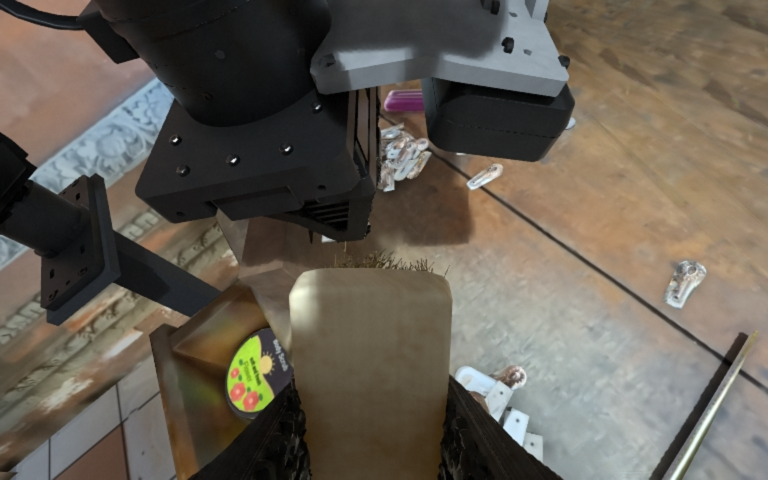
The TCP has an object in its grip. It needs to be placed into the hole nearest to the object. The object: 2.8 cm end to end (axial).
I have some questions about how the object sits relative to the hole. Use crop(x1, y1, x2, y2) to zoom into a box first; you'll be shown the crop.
crop(270, 200, 370, 300)
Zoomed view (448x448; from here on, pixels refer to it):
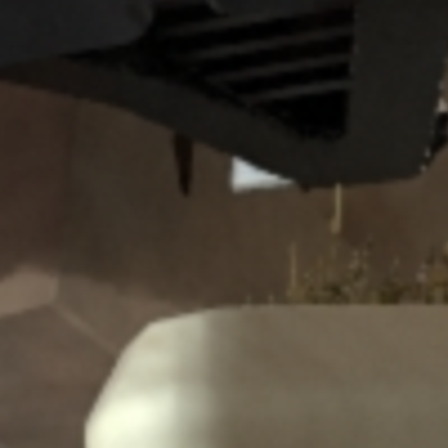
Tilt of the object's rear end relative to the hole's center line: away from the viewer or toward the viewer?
Away
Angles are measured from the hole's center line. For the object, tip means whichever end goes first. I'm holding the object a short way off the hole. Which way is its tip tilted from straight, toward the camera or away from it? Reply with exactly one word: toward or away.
toward
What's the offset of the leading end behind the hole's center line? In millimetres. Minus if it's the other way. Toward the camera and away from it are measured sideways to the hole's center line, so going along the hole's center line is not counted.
-8.3
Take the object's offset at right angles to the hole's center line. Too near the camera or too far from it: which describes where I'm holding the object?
Too near the camera.
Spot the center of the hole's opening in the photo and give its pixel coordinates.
[182, 143]
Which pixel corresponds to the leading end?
[234, 160]
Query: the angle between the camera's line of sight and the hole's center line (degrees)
63
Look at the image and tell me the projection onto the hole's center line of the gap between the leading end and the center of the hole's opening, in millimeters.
10.3
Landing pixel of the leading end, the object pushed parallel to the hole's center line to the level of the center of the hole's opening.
[161, 180]
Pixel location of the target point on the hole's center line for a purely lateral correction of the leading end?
[253, 124]
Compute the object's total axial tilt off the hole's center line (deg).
6
